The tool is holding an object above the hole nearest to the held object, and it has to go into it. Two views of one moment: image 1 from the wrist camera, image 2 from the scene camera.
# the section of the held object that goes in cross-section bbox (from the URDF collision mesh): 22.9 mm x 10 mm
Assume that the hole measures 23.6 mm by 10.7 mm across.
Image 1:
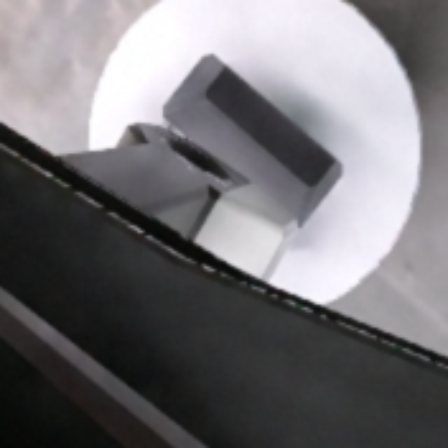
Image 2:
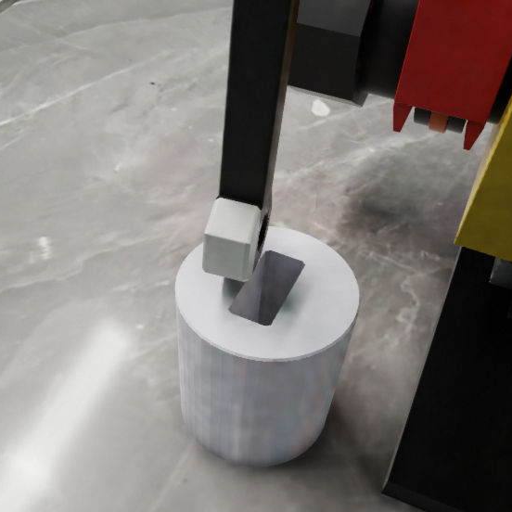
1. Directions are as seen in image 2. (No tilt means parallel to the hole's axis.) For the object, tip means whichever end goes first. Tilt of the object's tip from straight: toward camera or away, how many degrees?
Toward, 6°

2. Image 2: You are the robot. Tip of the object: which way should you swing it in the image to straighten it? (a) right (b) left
a

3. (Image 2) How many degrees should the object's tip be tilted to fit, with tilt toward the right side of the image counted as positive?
2°

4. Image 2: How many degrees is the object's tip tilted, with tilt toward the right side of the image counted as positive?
-2°

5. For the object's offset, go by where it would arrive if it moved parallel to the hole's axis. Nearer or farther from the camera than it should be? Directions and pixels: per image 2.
farther

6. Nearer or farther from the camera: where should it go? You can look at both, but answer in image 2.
nearer

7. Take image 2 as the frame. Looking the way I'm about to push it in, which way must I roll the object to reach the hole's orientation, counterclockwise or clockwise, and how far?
Clockwise, 9°.

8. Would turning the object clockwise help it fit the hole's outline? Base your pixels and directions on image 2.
Yes.

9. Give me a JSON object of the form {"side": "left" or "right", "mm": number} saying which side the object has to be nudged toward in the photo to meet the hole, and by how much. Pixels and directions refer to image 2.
{"side": "right", "mm": 8.2}
